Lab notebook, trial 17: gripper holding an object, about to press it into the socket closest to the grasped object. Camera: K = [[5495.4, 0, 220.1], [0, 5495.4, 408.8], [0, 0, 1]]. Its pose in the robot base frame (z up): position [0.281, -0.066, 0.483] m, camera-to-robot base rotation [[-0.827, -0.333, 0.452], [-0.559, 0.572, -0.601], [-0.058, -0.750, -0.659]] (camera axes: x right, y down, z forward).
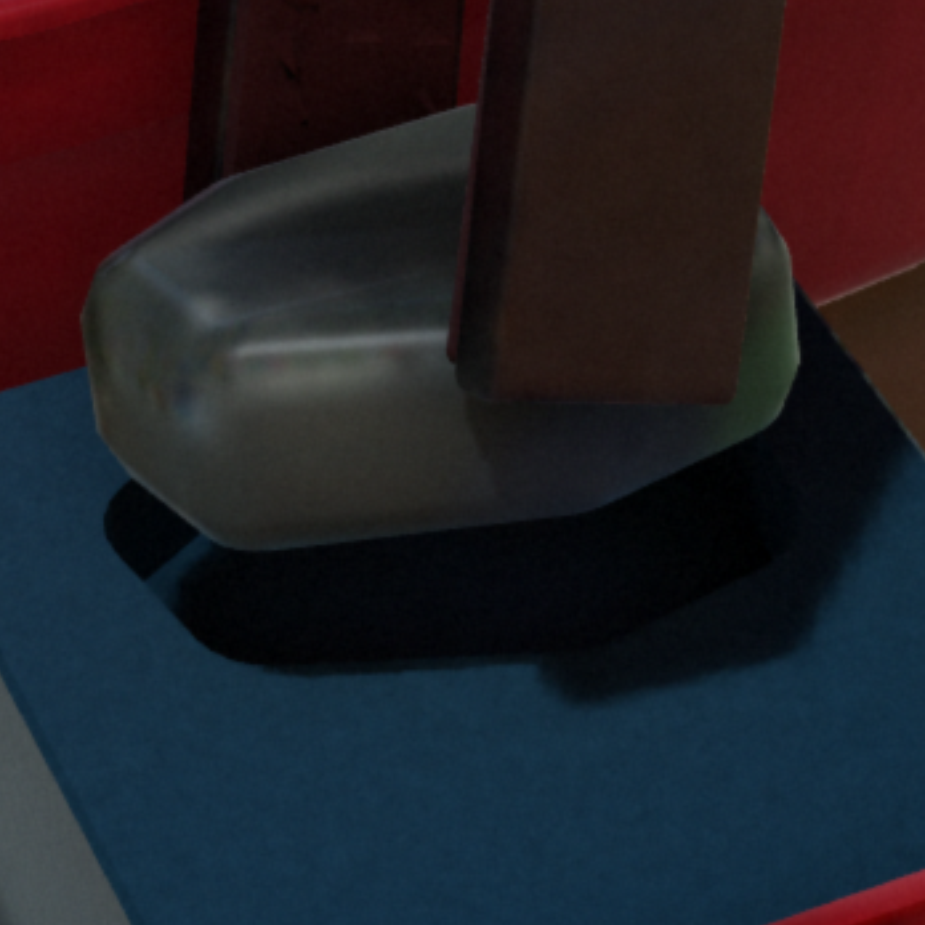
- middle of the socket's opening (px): (450, 504)
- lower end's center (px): (453, 438)
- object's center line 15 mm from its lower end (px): (425, 246)
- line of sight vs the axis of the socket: 48°
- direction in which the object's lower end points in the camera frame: [0.14, 0.85, 0.51]
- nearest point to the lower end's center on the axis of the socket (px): (445, 385)
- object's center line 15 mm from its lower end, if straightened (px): (446, 268)
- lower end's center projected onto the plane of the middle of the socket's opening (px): (457, 558)

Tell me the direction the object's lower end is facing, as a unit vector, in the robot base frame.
[-0.17, 0.10, -0.98]

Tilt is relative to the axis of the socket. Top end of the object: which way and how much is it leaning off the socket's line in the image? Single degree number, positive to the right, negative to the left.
-5°

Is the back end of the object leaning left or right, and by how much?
Left, 5°

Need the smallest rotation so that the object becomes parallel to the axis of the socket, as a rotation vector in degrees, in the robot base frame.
[-6, -10, 0]

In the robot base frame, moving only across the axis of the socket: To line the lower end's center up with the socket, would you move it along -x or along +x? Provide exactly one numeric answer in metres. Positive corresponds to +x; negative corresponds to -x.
0.003

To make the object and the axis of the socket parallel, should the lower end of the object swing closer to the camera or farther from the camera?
farther

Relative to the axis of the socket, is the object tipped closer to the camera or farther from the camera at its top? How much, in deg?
farther, 10°

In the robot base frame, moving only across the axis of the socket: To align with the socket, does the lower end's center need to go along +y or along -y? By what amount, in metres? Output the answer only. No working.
-y, 0.004 m

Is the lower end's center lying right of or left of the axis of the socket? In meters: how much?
0.000 m

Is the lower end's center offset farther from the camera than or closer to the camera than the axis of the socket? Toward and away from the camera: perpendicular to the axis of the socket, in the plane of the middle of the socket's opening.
closer

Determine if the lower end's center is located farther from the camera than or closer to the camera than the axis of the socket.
closer

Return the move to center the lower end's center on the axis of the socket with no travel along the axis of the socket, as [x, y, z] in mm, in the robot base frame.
[3.4, -4.4, 0.0]
